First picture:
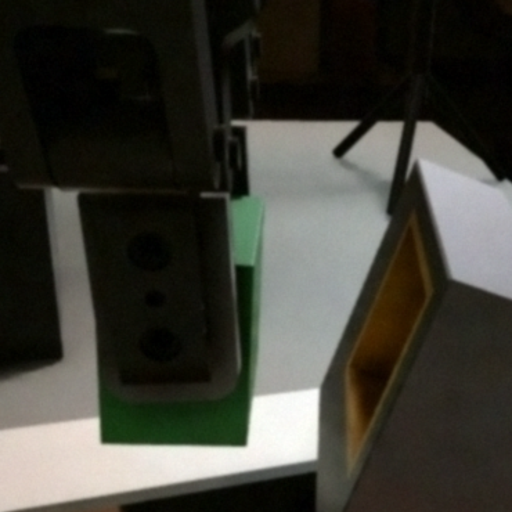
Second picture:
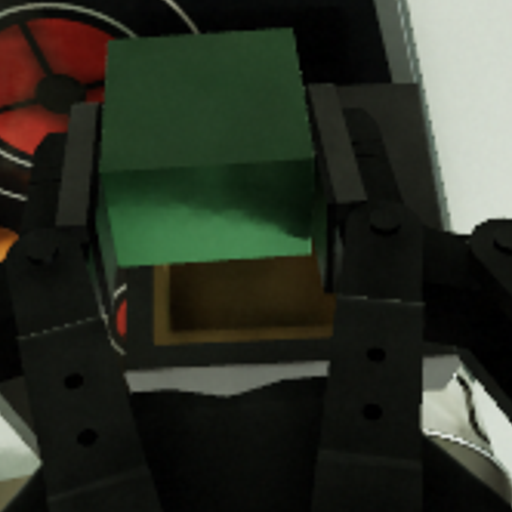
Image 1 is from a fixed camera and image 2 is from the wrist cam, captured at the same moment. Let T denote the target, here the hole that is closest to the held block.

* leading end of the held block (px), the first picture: (256, 316)
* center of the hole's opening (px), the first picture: (382, 336)
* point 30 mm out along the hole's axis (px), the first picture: (247, 294)
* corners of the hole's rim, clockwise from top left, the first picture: (410, 222), (426, 297), (352, 462), (349, 366)
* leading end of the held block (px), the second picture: (210, 190)
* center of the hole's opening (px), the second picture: (251, 245)
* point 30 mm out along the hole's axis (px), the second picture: (252, 183)
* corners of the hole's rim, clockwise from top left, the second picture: (164, 172), (329, 166), (346, 324), (165, 332)
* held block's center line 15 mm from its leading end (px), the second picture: (206, 137)
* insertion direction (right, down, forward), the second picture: [0.01, 0.48, 0.88]
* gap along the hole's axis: 27.5 mm
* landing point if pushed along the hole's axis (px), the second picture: (214, 246)
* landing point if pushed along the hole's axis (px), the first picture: (384, 355)

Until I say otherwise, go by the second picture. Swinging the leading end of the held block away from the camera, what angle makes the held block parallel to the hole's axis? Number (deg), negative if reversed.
16

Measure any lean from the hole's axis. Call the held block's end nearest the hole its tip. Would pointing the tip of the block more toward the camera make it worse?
Yes

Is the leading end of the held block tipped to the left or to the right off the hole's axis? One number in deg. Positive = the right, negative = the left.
1

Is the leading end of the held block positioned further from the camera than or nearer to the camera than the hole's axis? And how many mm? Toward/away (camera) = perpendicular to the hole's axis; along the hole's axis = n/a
0.2 mm nearer

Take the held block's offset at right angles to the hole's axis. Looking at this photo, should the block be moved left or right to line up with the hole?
It should be moved right.

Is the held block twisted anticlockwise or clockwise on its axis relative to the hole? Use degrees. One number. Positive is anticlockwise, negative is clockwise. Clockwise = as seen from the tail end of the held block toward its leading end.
1

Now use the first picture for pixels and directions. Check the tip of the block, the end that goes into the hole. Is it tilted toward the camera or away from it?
Toward the camera

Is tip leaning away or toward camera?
toward
